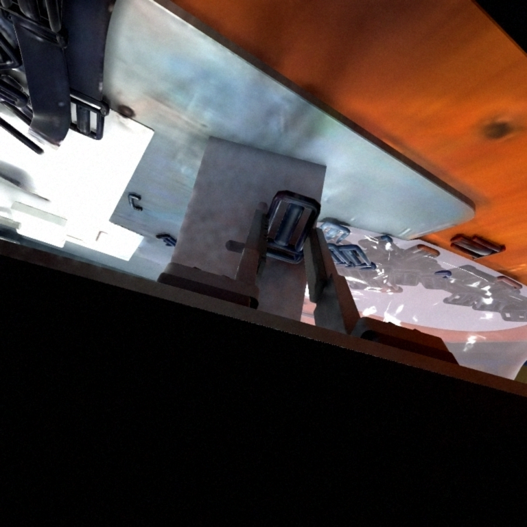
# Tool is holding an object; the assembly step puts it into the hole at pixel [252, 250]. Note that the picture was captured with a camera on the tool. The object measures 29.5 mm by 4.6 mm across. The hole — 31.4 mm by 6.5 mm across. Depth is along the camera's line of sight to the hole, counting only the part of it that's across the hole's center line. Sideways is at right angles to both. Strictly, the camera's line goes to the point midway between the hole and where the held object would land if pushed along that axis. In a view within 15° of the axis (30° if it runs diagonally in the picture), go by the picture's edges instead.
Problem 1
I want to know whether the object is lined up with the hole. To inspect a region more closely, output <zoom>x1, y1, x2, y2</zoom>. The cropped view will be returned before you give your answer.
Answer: <zoom>180, 190, 330, 340</zoom>
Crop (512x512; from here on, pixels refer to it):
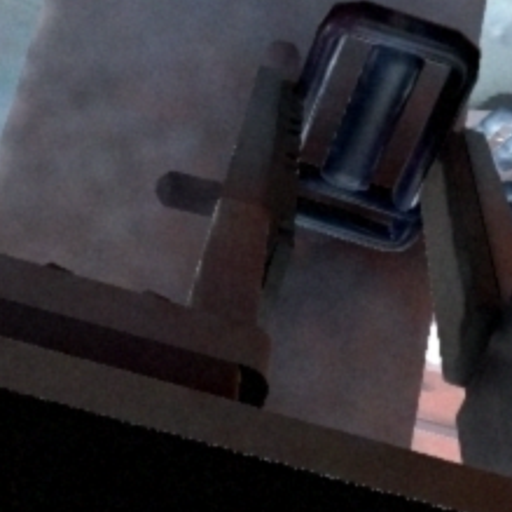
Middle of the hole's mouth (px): (247, 207)
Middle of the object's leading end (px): (322, 228)
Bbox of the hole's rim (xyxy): [154, 171, 340, 243]
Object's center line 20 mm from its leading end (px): (360, 141)
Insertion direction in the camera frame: [-0.14, 0.31, 0.94]
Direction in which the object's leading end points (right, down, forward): [-0.26, 0.65, 0.71]
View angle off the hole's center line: 21.1°
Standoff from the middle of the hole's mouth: 3.6 mm
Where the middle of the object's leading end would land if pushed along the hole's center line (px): (319, 235)
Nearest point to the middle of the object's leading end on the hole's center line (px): (250, 199)
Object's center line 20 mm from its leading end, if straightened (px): (345, 184)

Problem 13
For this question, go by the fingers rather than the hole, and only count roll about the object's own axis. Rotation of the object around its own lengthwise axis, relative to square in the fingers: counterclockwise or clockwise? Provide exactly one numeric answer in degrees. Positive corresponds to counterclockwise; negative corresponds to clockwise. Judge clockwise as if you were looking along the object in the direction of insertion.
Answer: -0.7

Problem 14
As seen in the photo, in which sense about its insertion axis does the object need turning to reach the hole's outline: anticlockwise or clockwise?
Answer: anticlockwise

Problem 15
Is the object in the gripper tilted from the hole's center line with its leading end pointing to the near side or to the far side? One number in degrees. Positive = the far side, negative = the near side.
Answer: -24.8

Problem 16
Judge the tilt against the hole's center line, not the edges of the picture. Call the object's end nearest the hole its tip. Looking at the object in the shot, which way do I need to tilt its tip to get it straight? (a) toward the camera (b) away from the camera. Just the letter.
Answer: b
